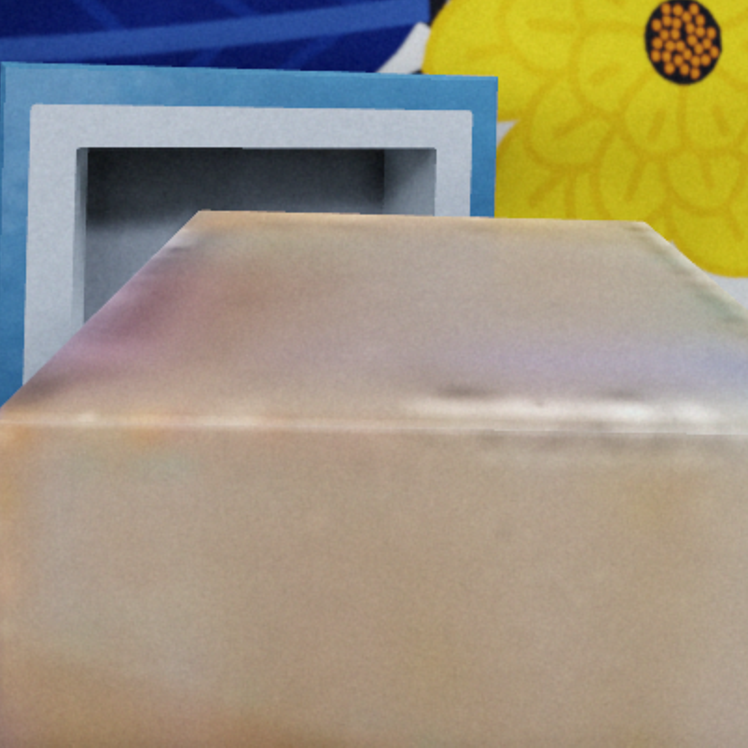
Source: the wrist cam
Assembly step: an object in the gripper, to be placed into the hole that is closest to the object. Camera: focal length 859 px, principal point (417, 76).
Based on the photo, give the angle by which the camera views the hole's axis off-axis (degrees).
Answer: 18
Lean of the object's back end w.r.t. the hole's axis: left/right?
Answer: left
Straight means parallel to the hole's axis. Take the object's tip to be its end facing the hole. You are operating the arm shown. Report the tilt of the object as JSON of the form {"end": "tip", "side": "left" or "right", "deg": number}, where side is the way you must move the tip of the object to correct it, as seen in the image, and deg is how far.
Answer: {"end": "tip", "side": "left", "deg": 17}
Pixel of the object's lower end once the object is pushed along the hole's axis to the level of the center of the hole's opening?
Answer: (354, 350)
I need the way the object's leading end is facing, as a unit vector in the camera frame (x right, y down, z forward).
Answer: [-0.02, -0.07, 1.00]
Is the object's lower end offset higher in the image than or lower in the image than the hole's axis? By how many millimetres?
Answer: 5.5 mm lower
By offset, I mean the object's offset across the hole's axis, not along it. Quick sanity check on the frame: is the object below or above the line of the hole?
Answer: Below
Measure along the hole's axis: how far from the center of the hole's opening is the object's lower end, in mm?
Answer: 35.1 mm
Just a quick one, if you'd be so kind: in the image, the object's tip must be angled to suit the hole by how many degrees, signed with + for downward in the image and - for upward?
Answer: +4°
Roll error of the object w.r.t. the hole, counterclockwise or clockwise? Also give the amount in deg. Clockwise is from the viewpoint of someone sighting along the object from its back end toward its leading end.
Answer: 1 degree counterclockwise
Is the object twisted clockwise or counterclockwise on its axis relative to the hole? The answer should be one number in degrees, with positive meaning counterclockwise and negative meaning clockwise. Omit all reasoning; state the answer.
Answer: 1
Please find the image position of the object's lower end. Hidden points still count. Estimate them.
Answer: (416, 432)
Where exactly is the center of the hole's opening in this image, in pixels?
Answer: (262, 326)
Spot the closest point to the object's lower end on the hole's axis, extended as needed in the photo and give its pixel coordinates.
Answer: (300, 404)
